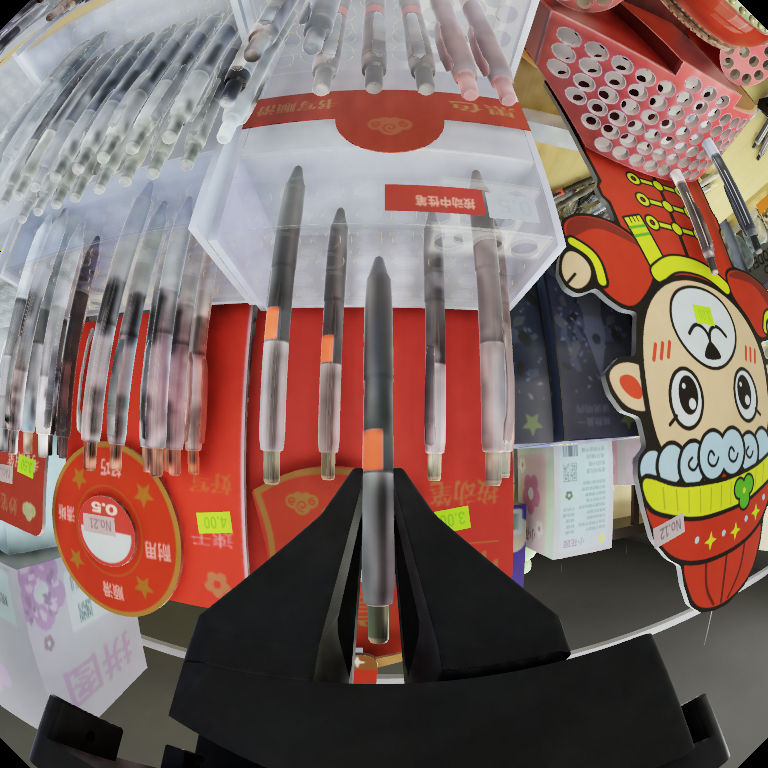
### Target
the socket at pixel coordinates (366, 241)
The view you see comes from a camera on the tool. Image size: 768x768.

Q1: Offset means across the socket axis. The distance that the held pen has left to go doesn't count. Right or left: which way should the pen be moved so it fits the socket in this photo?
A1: left

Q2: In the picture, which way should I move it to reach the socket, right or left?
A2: left

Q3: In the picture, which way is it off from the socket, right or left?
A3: right

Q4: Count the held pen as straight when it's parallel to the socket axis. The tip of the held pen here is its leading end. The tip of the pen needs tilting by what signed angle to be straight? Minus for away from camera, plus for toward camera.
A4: +12°

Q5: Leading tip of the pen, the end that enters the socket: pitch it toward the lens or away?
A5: Toward the lens

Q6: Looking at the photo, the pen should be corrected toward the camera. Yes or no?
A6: Yes

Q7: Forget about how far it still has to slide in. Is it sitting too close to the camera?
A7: No
